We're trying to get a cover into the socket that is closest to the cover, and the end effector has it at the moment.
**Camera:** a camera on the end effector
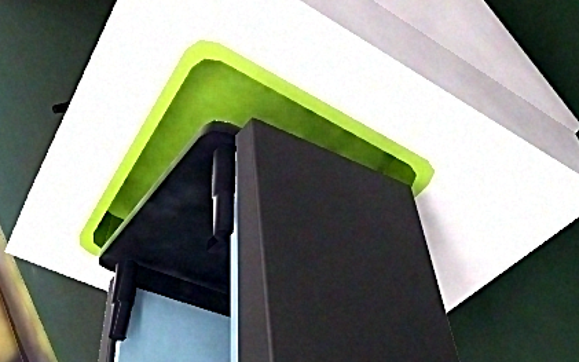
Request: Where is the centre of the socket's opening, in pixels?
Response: (244, 211)
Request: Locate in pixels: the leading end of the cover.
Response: (244, 232)
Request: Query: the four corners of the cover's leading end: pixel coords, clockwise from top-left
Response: (211, 110), (413, 207), (265, 310), (95, 253)
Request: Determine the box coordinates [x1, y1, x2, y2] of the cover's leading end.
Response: [95, 110, 413, 310]
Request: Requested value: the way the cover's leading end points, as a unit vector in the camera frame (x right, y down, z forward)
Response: [0.03, -0.83, 0.56]
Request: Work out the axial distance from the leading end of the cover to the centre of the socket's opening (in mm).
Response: 5.7
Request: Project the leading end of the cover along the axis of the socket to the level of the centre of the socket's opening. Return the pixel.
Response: (245, 210)
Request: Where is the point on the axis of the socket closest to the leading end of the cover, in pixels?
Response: (243, 232)
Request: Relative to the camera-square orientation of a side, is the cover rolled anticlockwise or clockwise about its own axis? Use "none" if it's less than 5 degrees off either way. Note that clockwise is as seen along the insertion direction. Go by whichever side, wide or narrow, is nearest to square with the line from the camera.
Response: clockwise
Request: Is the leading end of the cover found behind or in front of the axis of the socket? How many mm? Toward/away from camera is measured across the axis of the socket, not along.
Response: 0.1 mm in front
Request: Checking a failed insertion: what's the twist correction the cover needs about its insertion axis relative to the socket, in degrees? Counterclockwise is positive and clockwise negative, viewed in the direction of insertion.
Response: 2.2°
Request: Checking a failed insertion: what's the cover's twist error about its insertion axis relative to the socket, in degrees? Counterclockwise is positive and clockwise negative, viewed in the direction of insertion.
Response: -2.2°
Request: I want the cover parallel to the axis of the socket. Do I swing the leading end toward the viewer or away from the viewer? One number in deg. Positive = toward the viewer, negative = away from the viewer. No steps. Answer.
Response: -10.2
